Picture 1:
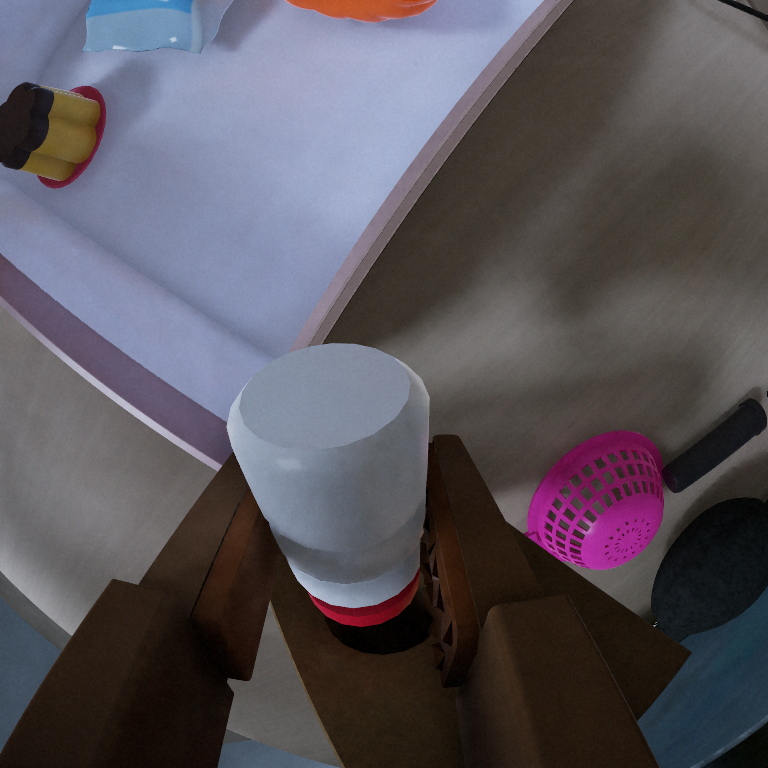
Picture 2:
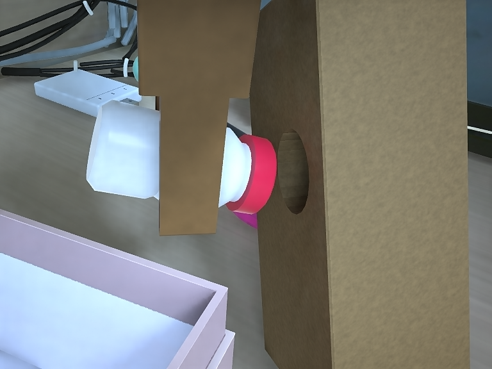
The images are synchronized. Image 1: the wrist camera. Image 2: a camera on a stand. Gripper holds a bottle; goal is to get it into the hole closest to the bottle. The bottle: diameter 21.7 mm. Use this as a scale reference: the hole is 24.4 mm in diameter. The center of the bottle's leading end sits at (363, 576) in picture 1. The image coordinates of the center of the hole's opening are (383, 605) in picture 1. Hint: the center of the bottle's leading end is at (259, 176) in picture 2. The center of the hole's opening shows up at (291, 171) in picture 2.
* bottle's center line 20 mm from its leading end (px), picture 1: (349, 519)
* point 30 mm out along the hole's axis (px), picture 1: (370, 489)
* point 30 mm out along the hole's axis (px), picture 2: (187, 180)
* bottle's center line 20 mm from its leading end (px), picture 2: (190, 162)
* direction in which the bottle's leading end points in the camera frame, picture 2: [0.90, 0.17, 0.40]
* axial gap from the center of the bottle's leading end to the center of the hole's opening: 10.6 mm
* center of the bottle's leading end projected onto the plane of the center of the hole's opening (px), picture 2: (296, 173)
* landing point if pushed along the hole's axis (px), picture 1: (368, 610)

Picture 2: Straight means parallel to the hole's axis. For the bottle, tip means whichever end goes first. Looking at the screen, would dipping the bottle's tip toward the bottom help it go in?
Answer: No

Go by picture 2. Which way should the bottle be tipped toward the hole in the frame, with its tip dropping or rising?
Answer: rising

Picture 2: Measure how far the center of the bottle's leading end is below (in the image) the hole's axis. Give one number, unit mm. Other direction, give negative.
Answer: 0.7

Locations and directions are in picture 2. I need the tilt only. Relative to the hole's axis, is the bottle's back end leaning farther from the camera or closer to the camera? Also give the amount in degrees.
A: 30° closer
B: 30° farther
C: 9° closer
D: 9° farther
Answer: C

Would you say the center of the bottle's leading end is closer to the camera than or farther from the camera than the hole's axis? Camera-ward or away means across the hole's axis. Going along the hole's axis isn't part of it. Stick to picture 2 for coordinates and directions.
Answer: closer

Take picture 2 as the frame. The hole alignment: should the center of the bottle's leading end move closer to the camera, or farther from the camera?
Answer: farther
